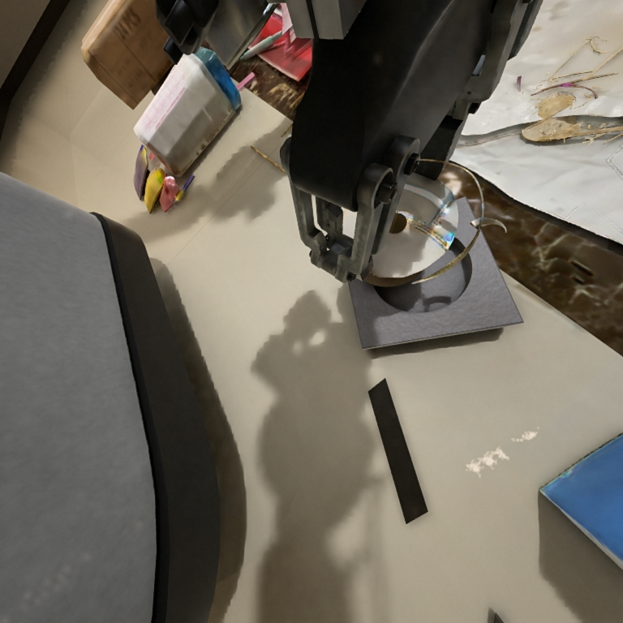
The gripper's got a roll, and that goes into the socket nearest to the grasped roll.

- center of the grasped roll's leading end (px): x=388, y=246
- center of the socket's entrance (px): x=417, y=269
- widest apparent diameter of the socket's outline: 102 px
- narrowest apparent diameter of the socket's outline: 83 px
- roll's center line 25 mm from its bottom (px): x=392, y=233
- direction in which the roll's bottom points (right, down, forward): [0.27, 0.06, 0.96]
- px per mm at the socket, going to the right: 1.3
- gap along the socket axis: 8 mm
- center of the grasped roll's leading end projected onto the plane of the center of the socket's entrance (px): x=388, y=250
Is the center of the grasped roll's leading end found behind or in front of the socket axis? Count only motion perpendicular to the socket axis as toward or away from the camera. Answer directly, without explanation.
behind
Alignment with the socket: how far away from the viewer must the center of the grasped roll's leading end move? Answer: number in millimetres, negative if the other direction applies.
-18
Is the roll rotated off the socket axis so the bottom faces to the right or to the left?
left
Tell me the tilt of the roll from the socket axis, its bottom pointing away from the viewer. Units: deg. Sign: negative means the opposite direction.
+7
